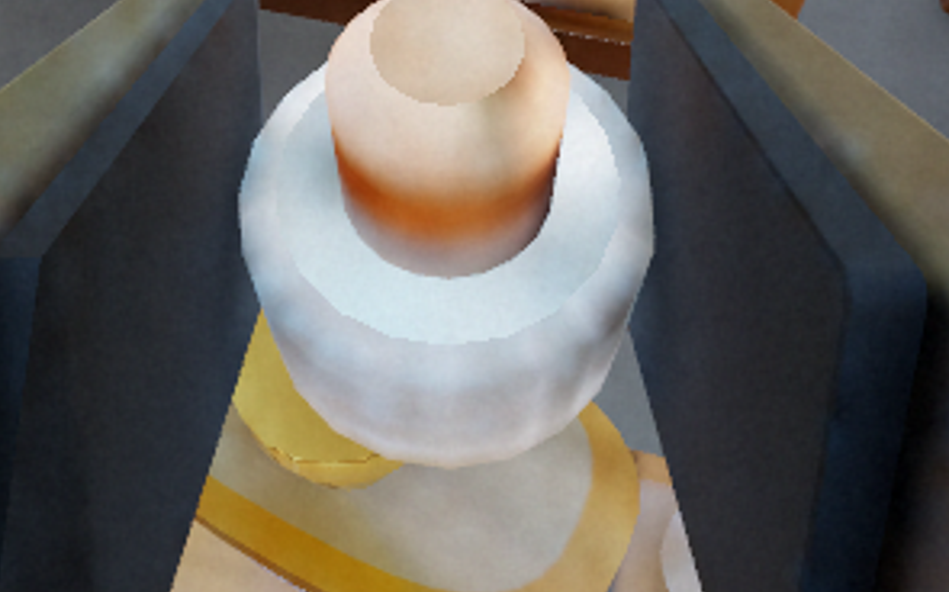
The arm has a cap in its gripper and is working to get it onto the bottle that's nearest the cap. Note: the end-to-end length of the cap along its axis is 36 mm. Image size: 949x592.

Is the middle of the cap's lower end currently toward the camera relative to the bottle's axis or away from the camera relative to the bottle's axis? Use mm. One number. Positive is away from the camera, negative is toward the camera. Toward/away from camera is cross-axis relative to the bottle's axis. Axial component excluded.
-6
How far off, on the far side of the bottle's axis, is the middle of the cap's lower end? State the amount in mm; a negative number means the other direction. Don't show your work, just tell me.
-6
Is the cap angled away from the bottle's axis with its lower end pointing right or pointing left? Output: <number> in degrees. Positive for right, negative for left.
-2
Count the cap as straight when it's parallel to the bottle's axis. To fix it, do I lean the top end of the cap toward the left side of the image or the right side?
Left side
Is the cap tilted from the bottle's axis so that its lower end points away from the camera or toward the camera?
Toward
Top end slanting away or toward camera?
away
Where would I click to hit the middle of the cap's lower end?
(447, 288)
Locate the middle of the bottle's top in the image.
(333, 350)
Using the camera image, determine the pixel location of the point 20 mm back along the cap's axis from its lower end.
(447, 174)
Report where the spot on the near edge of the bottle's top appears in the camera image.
(354, 460)
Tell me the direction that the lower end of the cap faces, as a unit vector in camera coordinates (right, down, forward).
[0.01, 0.54, 0.84]
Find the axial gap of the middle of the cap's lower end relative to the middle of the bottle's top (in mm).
32 mm
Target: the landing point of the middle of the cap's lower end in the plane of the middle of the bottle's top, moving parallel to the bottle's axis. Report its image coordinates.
(450, 378)
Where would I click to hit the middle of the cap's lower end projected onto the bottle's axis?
(298, 253)
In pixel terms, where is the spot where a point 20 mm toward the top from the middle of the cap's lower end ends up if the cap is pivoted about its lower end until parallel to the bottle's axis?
(445, 198)
